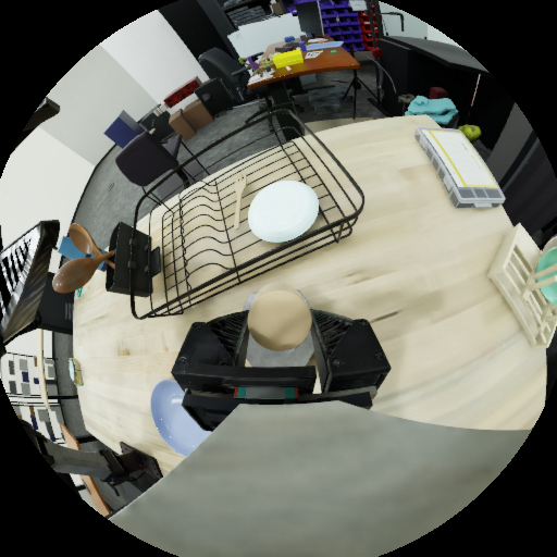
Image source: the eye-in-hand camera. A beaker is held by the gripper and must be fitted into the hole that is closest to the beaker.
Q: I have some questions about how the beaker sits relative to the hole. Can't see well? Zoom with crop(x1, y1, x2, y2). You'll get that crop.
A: crop(210, 210, 380, 380)
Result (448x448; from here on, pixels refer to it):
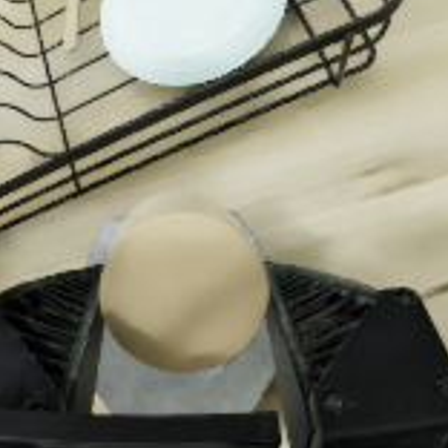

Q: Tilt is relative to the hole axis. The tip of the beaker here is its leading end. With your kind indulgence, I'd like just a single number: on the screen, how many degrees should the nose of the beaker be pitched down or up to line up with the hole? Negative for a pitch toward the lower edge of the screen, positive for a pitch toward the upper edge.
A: -8.5°

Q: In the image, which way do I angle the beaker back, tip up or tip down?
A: Tip down

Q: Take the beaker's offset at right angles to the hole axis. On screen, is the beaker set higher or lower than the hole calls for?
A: higher

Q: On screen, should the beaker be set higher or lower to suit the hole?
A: lower
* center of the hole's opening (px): x=179, y=326
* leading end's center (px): x=180, y=255
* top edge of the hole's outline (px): x=179, y=262
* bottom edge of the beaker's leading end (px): x=179, y=317
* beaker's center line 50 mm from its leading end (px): x=184, y=291
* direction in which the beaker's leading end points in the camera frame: [-0.03, -0.11, 0.99]

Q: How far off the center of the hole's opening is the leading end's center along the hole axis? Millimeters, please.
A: Can't tell exactly when looking along the axis: about 9 to 36 mm. A side view would help.
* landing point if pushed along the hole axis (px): x=179, y=252
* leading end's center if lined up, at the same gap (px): x=179, y=333
